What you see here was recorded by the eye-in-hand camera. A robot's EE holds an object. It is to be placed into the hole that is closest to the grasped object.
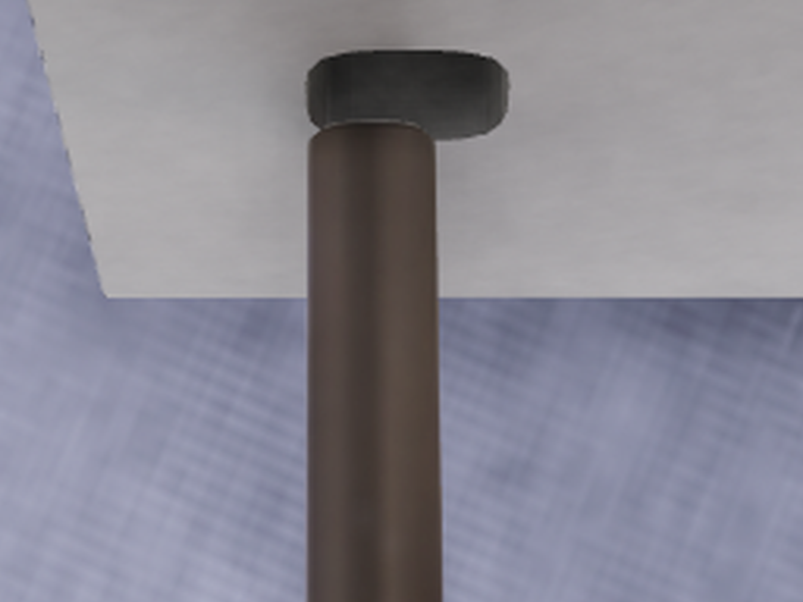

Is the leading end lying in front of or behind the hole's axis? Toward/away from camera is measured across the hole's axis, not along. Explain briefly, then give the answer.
Leading end at x=371, y=139, hole at x=407, y=97
Gap along the axis ≈ 1.3 mm
Pushed straight in, it lands at x=371, y=114
Its miss has a component of 17.1 px away from the viewer
Scale that way ≈ 9.03 px/mm
Offset = 17.1 / 9.03 = 1.9 mm
Final answer: Behind

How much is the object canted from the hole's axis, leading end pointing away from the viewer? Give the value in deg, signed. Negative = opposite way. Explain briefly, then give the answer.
Leading end at x=371, y=139
20 mm back along its center line: x=373, y=548
If it were straight, that would be at x=371, y=540
The difference has a component of 9.9 px away from the viewer
At about 6.41 px/mm, that's 9.9 / 6.41 = 1.5 mm
Its back end leans asin(1.5 / 20) = 4° that way, so its leading end points toward the viewer
Final answer: -4

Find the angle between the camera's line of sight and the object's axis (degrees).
69°

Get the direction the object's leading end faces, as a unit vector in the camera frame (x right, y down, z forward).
[0.00, -0.90, 0.43]
